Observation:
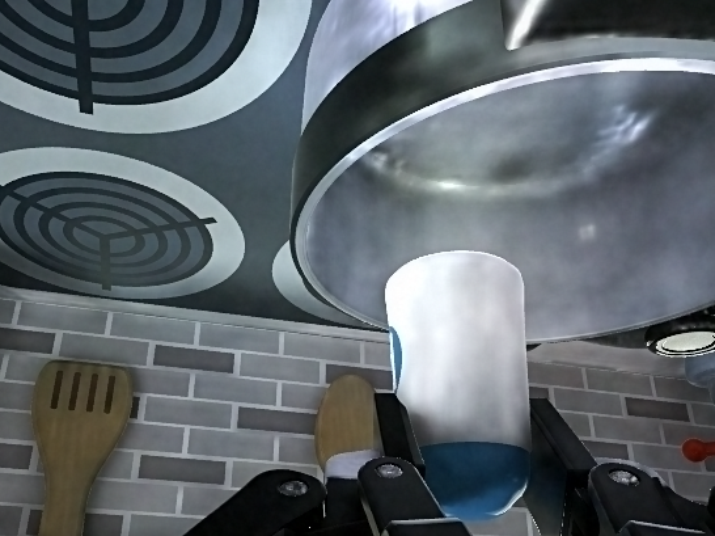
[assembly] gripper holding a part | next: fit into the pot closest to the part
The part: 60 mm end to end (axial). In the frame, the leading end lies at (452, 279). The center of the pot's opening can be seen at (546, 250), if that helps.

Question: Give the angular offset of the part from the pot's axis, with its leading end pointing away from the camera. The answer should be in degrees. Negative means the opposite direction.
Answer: -0.4
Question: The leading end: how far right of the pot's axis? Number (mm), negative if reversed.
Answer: -23.0
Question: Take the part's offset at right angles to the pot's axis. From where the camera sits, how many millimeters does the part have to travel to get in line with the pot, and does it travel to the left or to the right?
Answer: 23.0 mm, to the right
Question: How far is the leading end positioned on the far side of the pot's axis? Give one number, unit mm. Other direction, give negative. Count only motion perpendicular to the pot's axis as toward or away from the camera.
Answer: +6.7
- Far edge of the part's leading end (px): (458, 305)
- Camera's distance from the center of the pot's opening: 17.4 cm
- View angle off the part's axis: 63.0°
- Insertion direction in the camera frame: [0.04, -0.91, 0.42]
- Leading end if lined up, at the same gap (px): (546, 256)
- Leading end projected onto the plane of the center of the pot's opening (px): (451, 274)
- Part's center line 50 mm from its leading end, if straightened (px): (465, 474)
